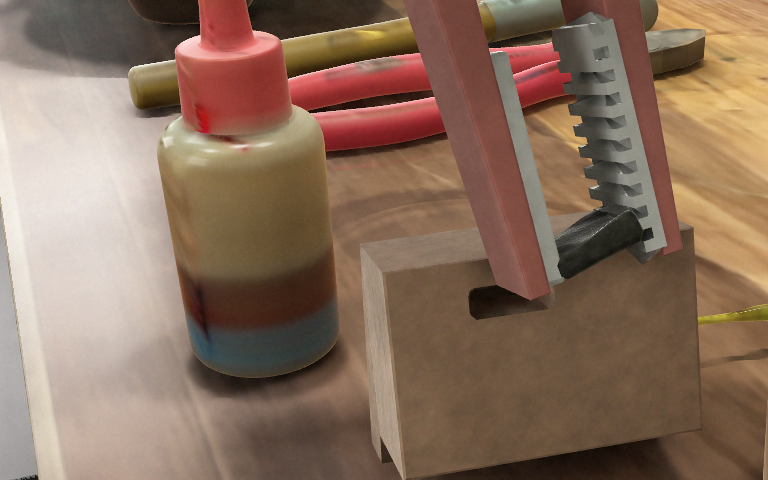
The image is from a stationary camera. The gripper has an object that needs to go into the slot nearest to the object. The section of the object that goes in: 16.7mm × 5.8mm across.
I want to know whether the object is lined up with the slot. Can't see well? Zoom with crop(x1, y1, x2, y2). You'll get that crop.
crop(390, 50, 710, 370)
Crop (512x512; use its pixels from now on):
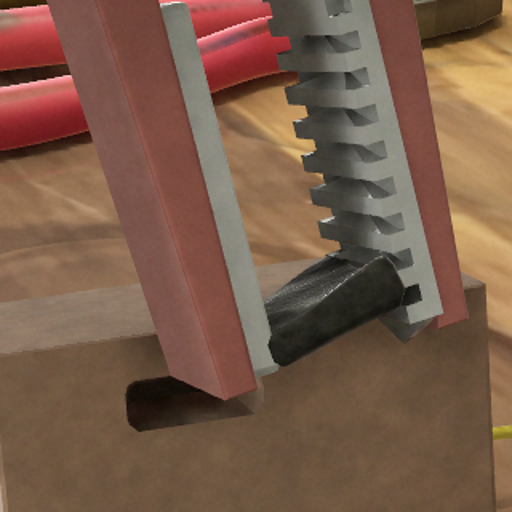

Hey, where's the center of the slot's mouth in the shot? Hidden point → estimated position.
(195, 397)

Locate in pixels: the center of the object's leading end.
(281, 308)

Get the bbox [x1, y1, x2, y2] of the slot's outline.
[124, 362, 265, 433]

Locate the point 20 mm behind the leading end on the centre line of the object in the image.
(331, 315)

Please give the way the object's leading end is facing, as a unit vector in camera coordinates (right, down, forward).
[-0.13, -0.04, 0.99]

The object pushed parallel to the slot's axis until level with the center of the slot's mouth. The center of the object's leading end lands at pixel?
(252, 289)

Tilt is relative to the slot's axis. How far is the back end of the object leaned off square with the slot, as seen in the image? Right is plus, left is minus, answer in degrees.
-3°

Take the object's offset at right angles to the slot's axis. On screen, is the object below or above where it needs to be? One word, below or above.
above

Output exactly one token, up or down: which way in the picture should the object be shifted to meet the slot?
down

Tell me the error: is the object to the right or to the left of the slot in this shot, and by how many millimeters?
To the right, 6.9 millimeters

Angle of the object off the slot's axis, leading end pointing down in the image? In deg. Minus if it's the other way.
10

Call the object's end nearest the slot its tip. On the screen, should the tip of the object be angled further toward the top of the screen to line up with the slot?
Yes

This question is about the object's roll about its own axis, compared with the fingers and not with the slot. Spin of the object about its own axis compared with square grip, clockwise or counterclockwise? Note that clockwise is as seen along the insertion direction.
Counterclockwise

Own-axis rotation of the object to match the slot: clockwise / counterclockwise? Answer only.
Clockwise

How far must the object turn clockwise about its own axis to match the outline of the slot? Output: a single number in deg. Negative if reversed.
20

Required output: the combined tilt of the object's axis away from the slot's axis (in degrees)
11°
